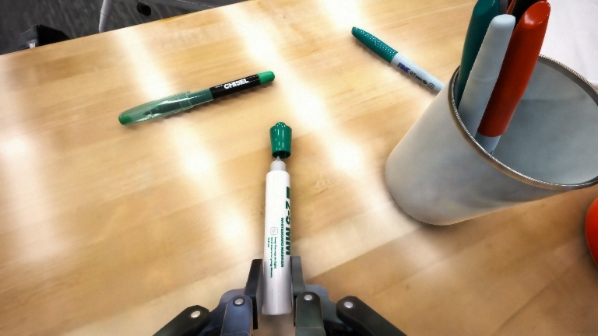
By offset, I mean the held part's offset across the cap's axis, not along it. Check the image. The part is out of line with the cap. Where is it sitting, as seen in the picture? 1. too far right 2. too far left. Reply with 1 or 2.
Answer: 2
